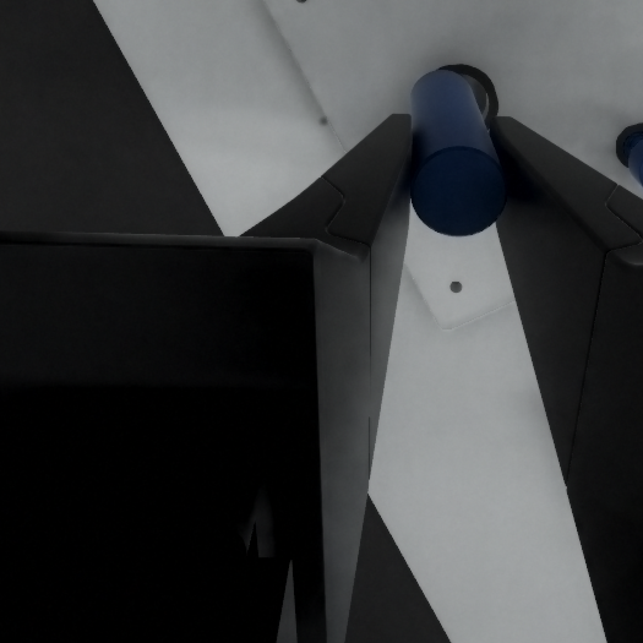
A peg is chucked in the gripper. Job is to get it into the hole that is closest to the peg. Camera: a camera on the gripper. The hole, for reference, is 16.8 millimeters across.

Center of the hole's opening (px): (456, 105)
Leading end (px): (441, 100)
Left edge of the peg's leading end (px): (409, 100)
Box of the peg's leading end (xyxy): [410, 69, 473, 130]
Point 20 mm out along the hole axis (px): (459, 125)
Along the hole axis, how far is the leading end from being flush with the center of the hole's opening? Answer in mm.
Hard to tell when looking along the axis: about 0 to 9 mm. A look from the side would settle it.
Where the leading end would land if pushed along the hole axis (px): (441, 94)
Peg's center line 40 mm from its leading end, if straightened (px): (441, 149)
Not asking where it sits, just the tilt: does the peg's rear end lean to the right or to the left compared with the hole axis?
Right
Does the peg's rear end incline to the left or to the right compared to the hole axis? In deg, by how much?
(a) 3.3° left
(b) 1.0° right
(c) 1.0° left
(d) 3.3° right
d
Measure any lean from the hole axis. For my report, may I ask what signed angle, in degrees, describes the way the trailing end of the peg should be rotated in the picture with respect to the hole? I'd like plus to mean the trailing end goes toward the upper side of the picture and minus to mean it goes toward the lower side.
+4.5°
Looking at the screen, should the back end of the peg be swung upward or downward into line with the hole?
upward
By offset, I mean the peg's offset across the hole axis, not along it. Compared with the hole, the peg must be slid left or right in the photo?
Right
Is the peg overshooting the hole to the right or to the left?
left
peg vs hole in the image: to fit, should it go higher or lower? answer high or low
low
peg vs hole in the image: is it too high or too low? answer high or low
high
